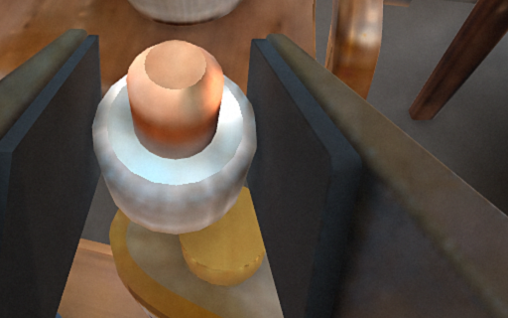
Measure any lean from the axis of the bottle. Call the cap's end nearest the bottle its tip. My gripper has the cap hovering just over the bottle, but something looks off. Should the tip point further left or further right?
Further right.
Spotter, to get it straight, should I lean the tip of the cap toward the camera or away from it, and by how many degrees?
Toward the camera, 5°
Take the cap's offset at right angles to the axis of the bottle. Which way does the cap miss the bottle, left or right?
left
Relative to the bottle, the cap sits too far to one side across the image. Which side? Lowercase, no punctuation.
left
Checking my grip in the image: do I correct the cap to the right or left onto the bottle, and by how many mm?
Right, 10.3 mm
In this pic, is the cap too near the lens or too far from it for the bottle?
Too far
